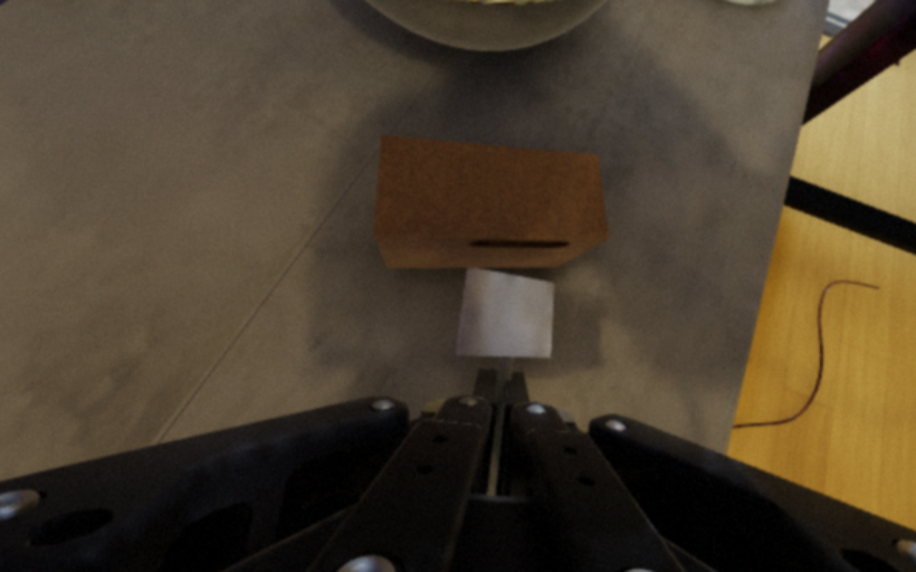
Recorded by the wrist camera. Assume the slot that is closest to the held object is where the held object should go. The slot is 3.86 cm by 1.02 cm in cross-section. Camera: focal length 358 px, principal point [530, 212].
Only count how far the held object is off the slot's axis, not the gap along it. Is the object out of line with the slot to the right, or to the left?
left

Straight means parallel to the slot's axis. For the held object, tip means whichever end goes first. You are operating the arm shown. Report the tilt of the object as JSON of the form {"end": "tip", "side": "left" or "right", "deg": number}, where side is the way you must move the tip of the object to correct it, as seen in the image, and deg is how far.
{"end": "tip", "side": "left", "deg": 8}

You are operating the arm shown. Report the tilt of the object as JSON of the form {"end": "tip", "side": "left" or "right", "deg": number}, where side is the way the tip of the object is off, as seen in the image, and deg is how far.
{"end": "tip", "side": "right", "deg": 8}
